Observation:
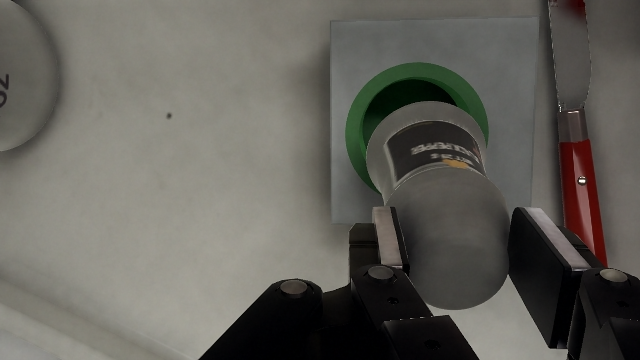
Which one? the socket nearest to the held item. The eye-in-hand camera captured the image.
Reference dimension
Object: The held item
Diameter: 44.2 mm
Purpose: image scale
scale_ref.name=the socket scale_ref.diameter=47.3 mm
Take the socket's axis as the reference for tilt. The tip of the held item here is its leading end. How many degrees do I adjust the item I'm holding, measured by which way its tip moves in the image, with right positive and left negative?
4°
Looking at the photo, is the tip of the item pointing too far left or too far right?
It's pointing too far left.
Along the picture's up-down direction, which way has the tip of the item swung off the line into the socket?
Upward
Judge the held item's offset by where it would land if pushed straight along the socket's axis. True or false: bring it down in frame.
False
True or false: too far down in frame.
True
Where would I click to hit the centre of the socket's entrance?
(415, 134)
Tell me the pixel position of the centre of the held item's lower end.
(425, 155)
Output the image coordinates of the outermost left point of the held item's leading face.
(365, 156)
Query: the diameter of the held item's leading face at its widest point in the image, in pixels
120
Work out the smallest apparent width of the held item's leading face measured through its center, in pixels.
103
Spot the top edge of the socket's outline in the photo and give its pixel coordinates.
(417, 76)
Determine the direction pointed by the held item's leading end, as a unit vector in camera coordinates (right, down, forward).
[0.03, -0.50, 0.86]
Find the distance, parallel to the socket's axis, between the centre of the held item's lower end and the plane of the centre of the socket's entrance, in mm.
Can't tell exactly from nearly end-on: probably 18 to 44 mm. A look from the side would settle it.
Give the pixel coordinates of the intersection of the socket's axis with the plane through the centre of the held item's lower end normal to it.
(419, 138)
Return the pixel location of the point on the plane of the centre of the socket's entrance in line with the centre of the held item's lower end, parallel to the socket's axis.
(421, 149)
